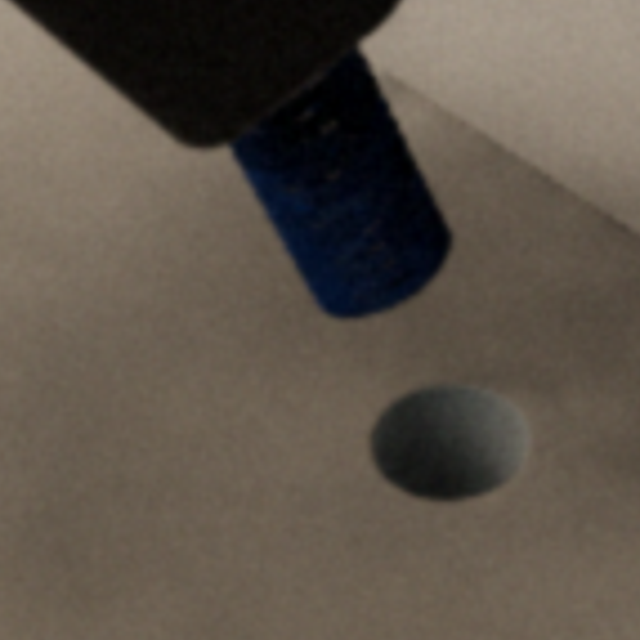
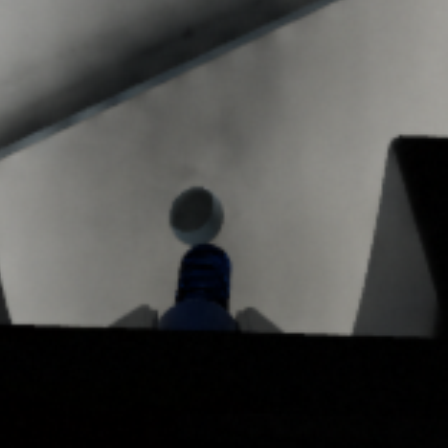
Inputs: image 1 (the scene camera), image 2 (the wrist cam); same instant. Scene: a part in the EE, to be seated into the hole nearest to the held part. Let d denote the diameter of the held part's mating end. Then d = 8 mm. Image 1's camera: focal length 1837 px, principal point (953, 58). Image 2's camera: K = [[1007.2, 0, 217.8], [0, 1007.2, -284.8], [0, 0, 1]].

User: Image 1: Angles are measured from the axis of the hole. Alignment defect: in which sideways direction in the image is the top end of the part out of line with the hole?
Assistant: Left

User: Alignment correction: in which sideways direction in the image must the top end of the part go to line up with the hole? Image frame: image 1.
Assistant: Right

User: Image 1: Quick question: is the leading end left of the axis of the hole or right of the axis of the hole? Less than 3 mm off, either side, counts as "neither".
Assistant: Left

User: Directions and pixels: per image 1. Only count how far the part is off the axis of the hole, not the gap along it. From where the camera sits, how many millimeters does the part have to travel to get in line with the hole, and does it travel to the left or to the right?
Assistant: 4.3 mm, to the right

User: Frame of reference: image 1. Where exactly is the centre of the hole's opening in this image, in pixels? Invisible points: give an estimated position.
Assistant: (451, 439)

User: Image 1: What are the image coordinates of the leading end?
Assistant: (383, 266)

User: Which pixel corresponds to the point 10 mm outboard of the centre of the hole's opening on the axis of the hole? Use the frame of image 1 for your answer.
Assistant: (459, 321)

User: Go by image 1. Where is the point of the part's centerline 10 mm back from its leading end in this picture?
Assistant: (311, 128)

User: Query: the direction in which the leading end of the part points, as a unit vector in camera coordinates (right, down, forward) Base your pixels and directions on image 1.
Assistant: [0.20, 0.79, 0.58]

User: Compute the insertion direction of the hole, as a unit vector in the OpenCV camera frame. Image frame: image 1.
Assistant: [-0.20, 0.80, 0.56]

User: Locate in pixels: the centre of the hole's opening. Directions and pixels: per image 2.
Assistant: (196, 216)

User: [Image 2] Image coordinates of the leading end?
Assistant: (205, 266)

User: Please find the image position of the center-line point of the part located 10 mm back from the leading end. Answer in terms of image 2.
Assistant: (201, 307)

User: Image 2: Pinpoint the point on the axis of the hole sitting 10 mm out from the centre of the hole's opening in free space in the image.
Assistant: (205, 228)

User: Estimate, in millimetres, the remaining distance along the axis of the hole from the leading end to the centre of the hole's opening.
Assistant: 15.2 mm

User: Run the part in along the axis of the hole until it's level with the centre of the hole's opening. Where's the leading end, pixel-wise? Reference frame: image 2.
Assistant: (192, 244)

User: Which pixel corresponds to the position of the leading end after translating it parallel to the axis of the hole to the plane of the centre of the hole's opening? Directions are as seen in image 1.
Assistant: (377, 452)
